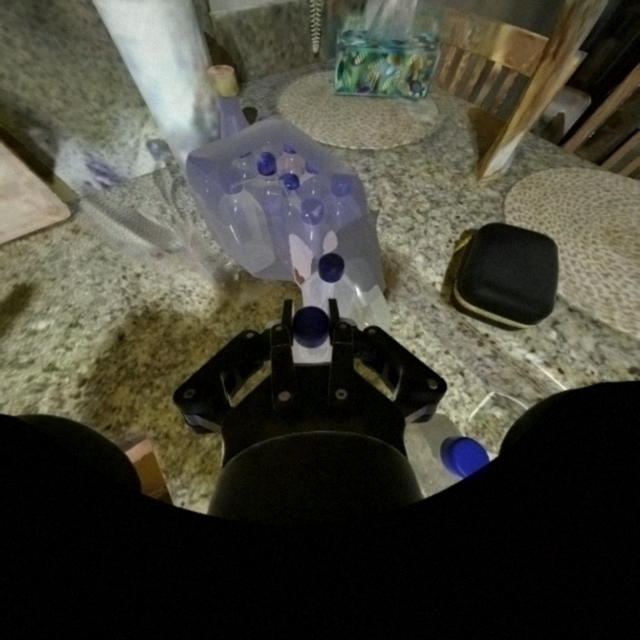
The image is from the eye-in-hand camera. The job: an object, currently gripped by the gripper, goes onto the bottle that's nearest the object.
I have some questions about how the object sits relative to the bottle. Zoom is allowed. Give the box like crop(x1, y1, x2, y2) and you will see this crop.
crop(260, 300, 360, 400)
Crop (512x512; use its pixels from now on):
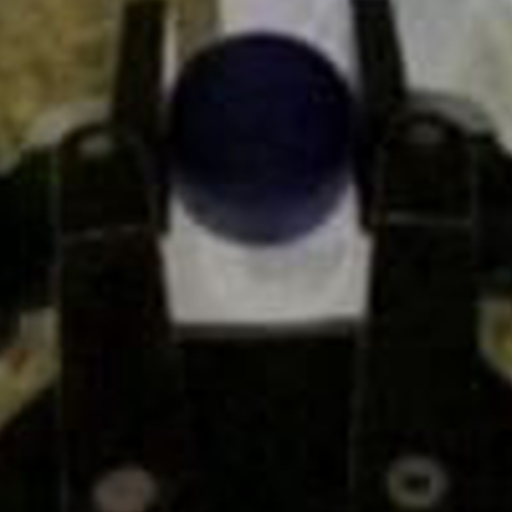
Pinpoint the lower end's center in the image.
(261, 163)
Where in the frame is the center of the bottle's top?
(275, 213)
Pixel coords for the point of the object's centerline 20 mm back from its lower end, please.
(258, 104)
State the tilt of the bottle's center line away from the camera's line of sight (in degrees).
20 degrees
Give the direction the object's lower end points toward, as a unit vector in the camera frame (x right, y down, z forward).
[-0.01, 0.50, 0.87]
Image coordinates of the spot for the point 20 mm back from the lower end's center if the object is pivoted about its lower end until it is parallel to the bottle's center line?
(259, 113)
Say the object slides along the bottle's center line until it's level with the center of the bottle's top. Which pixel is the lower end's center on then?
(264, 214)
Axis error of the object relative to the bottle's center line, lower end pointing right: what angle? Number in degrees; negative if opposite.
0
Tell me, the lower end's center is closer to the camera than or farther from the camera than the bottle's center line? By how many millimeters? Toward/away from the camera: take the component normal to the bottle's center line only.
0 mm
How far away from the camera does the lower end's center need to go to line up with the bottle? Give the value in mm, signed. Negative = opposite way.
0
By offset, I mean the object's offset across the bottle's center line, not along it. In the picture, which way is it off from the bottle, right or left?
left
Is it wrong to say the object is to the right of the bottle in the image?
Yes
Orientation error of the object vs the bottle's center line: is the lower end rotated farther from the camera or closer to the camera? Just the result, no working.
Closer
